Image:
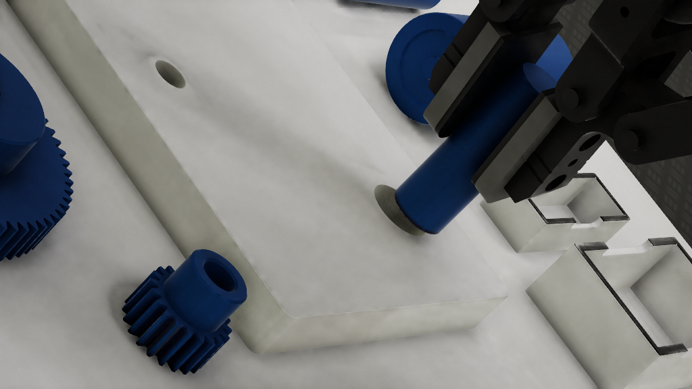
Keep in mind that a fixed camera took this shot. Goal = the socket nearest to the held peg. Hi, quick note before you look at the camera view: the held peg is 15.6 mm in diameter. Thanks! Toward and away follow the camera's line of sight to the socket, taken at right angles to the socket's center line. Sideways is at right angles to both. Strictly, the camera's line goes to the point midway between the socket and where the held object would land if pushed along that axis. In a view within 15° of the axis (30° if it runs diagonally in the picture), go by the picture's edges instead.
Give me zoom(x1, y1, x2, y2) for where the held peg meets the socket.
zoom(310, 20, 580, 290)
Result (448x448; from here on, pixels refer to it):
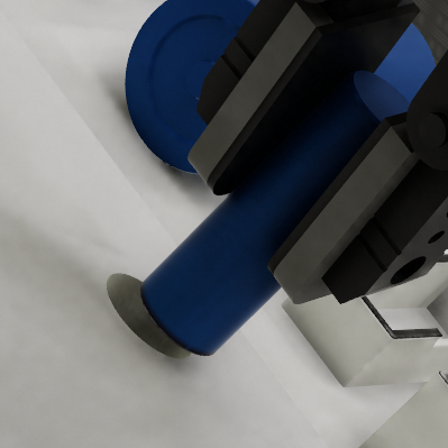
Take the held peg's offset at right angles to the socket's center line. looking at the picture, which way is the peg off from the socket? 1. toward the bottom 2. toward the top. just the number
1
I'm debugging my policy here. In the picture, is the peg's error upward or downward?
Downward
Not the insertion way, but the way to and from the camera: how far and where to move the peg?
3.0 mm farther from the camera
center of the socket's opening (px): (149, 315)
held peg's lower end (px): (177, 319)
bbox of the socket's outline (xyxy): [107, 273, 192, 357]
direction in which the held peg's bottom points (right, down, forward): [-0.63, 0.64, 0.43]
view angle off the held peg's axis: 65°
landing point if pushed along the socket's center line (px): (159, 336)
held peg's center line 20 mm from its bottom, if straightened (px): (263, 233)
